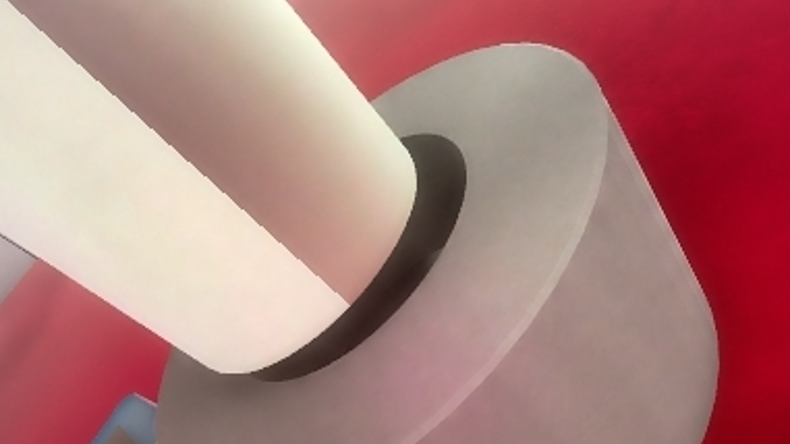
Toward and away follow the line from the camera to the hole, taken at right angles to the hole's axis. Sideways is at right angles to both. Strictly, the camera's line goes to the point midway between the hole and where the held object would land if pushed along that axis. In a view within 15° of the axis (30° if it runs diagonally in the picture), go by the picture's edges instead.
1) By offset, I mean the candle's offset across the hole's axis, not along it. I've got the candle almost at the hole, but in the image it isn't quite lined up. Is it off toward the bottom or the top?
bottom
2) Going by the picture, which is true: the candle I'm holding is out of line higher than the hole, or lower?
lower
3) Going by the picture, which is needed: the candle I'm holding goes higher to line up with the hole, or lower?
higher
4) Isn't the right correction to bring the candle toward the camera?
Yes
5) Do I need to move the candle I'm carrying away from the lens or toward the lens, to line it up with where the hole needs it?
I need to move it toward the lens.
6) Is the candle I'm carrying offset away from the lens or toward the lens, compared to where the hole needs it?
It's offset away from the lens.
